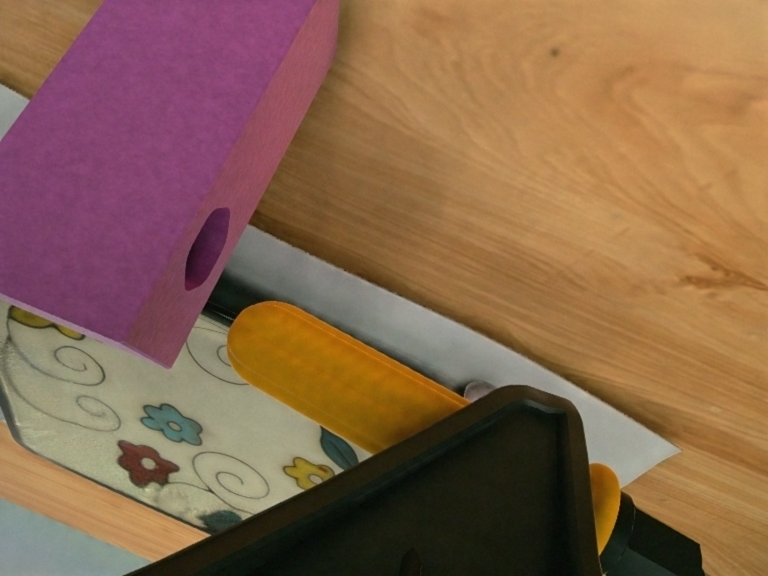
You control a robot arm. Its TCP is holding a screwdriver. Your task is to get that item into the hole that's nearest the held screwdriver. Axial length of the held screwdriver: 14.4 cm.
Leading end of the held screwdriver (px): [236, 324]
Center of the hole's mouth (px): [208, 248]
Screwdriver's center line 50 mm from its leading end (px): [470, 454]
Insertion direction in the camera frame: [-0.92, -0.39, -0.01]
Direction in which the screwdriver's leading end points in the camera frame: [-0.88, -0.46, 0.14]
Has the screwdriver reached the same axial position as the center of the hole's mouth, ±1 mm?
No
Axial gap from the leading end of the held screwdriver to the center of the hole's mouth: 12.2 mm
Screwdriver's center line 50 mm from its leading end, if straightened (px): [475, 424]
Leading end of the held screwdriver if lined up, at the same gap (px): [264, 272]
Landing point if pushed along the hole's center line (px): [177, 299]
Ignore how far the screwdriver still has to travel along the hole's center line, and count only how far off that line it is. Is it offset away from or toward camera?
Toward
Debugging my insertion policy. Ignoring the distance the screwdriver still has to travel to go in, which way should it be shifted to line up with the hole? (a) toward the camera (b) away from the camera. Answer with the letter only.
b
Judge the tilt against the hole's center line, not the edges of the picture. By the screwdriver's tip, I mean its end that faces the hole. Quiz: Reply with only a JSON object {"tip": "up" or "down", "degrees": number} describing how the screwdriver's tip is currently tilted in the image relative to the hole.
{"tip": "up", "degrees": 6}
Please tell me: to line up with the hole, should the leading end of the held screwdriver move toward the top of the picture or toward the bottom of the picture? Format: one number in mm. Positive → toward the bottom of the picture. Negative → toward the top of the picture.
-11.5
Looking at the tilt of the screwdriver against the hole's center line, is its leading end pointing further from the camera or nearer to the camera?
Further
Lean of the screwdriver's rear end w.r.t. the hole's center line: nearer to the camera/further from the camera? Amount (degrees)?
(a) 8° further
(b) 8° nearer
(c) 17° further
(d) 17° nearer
b
